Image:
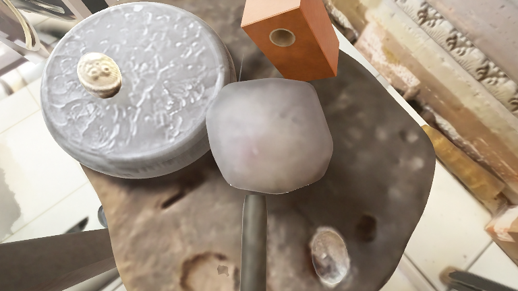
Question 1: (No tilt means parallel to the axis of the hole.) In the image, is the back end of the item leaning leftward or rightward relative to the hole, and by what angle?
Rightward, 8°
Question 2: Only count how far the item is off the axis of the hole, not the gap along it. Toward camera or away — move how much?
1.6 mm toward the camera.
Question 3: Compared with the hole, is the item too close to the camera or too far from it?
Too far
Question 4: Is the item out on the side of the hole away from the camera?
Yes
